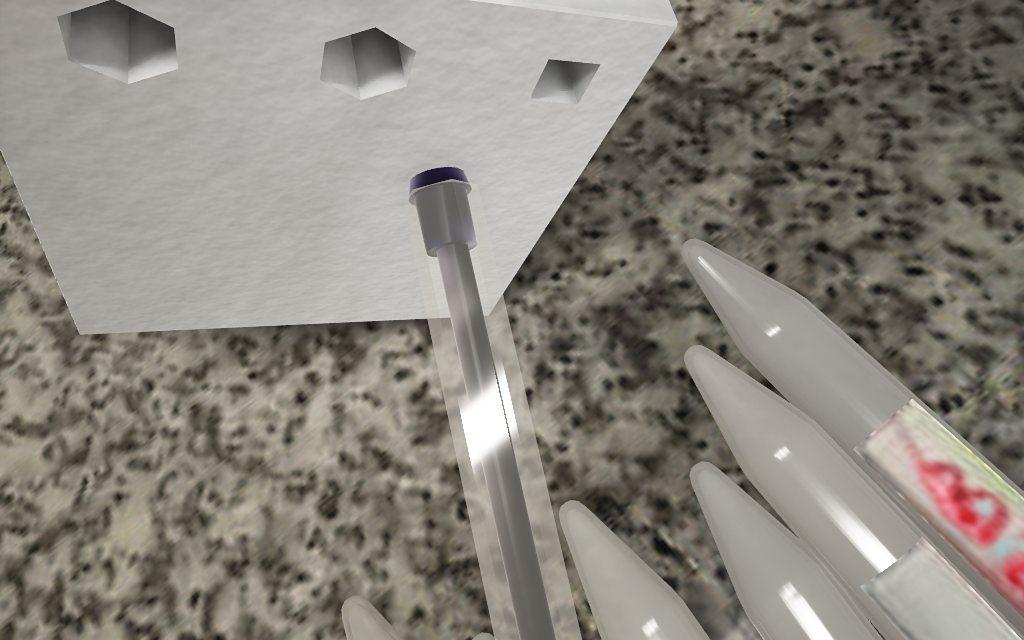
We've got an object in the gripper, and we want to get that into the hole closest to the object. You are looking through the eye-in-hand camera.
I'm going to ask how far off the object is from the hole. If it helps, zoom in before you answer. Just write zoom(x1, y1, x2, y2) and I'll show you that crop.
zoom(150, 0, 740, 590)
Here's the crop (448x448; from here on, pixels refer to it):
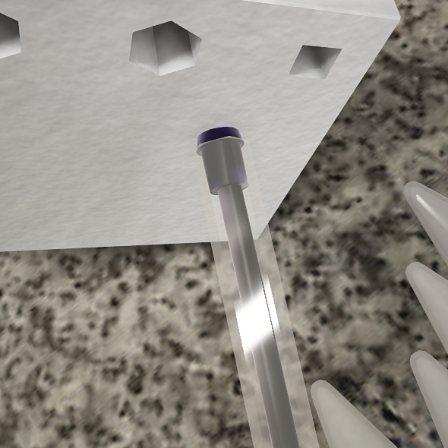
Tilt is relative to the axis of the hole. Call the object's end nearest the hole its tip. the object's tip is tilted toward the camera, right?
yes
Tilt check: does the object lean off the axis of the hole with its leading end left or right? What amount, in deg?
2 degrees left
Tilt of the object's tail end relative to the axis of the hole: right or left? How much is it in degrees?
2 degrees right
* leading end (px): [217, 134]
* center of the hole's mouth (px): [165, 49]
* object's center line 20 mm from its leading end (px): [248, 274]
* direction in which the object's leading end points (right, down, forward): [-0.22, -0.96, 0.16]
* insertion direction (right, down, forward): [-0.20, -0.90, 0.39]
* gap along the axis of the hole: 17 mm
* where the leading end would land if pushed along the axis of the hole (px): [199, 41]
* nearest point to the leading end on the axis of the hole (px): [180, 143]
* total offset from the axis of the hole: 5 mm
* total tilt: 14 degrees
